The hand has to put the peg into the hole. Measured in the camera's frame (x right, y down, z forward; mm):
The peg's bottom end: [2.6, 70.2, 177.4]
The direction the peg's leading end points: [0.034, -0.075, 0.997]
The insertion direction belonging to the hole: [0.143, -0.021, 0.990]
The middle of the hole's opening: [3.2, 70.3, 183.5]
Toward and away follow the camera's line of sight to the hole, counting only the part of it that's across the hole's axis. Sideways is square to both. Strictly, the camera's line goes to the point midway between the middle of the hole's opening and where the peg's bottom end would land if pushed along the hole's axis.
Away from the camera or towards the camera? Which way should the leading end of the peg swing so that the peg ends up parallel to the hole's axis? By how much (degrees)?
1 degree away
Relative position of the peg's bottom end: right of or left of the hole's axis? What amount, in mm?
0.2 mm right
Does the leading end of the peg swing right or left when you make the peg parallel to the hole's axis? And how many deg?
7 degrees right
